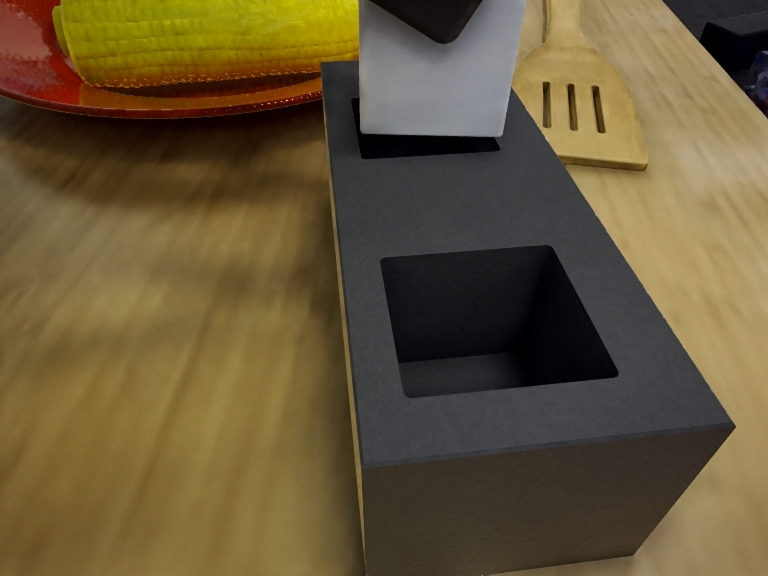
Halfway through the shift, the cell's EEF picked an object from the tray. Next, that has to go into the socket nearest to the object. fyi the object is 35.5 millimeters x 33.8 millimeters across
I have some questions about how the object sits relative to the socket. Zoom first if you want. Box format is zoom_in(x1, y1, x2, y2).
zoom_in(290, 0, 630, 340)
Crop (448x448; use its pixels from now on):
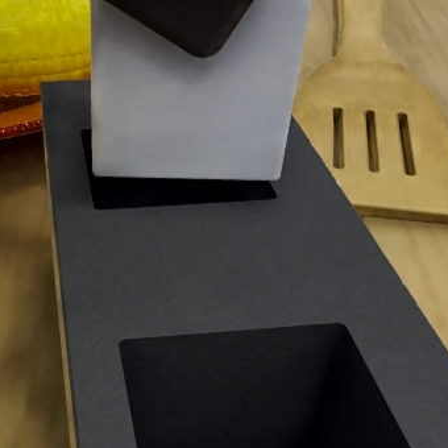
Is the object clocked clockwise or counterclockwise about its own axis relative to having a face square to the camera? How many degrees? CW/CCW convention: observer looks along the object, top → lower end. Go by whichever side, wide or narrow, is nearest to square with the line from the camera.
Counterclockwise, 4°
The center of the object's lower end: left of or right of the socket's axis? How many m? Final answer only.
Right, 0.0018 m
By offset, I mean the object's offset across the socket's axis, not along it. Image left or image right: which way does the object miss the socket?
Image right
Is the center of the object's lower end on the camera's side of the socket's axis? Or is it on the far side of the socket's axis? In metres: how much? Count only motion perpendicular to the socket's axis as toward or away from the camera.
Camera's side, 0.0001 m
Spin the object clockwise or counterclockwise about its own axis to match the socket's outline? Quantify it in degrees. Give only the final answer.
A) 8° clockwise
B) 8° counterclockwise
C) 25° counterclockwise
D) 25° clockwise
B
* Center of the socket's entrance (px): (172, 161)
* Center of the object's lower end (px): (182, 139)
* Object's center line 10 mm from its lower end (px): (186, 91)
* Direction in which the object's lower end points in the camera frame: [-0.02, 0.72, 0.69]
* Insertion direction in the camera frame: [0.00, 0.72, 0.69]
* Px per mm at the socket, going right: 4.8
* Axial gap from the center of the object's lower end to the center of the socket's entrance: 0.0051 m
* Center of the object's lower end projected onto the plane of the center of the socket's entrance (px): (181, 162)
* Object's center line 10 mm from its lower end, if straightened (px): (185, 91)
